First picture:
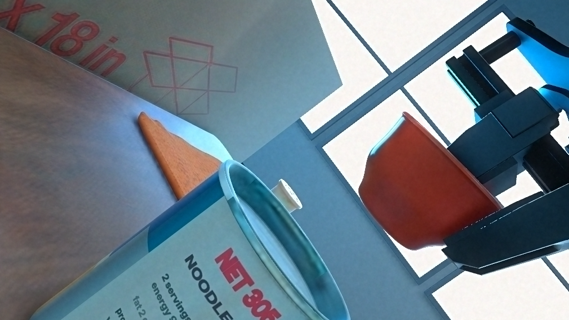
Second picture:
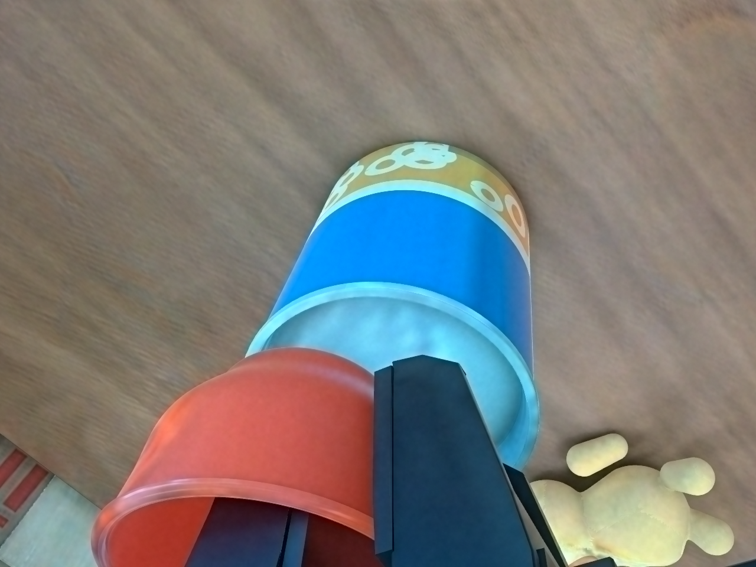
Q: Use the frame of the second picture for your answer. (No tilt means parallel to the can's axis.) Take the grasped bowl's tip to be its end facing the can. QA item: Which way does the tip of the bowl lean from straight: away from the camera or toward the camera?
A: The tip leans 9° toward the camera.

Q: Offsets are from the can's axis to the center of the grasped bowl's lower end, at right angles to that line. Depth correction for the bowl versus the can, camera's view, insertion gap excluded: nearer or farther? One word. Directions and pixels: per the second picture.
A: farther

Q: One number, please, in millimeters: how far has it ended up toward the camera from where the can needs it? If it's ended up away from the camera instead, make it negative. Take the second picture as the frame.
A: +24 mm

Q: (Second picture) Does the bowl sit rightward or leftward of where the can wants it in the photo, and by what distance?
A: Leftward, 14 mm

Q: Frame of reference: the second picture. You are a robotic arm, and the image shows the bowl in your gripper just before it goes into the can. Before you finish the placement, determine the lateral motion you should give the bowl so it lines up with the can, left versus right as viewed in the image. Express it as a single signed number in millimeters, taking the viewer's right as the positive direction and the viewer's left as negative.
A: +14 mm

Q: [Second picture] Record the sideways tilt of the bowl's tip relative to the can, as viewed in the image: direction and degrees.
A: Left, 4°

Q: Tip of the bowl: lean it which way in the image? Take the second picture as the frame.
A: Right

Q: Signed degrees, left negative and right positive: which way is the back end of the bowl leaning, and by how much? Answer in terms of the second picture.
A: +4°
